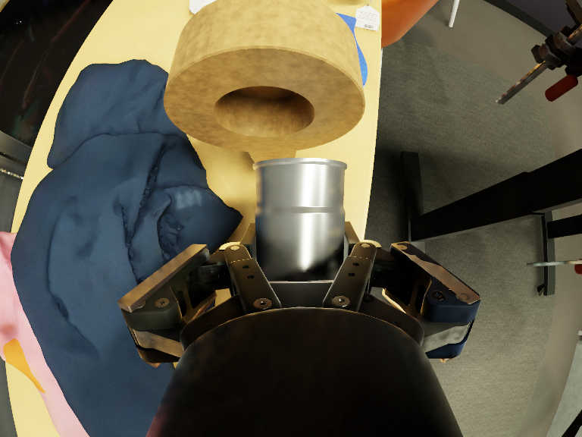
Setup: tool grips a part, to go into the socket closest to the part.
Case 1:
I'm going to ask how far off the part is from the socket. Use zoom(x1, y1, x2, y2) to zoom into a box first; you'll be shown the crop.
zoom(160, 80, 470, 390)
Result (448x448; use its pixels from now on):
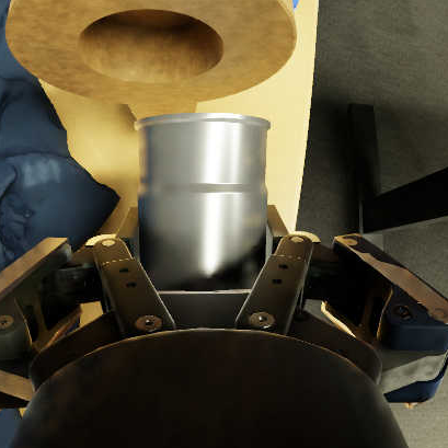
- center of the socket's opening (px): (150, 51)
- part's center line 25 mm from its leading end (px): (202, 182)
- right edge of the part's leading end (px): (269, 125)
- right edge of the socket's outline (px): (224, 52)
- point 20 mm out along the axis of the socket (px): (148, 97)
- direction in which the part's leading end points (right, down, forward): [0.00, -1.00, -0.05]
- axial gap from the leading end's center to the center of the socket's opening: 23.2 mm
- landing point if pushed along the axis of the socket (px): (201, 75)
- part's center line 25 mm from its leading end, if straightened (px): (203, 181)

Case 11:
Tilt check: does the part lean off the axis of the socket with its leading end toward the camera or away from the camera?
toward

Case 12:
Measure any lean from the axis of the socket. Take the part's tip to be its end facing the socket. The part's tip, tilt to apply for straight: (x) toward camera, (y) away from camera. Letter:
y

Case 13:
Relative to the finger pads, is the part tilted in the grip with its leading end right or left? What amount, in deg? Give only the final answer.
right, 1 degree

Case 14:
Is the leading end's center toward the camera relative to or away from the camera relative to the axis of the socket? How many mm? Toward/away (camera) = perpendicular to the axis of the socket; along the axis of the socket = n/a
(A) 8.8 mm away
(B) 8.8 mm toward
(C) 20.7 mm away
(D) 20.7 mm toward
C

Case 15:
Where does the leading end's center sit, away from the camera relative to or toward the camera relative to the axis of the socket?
away
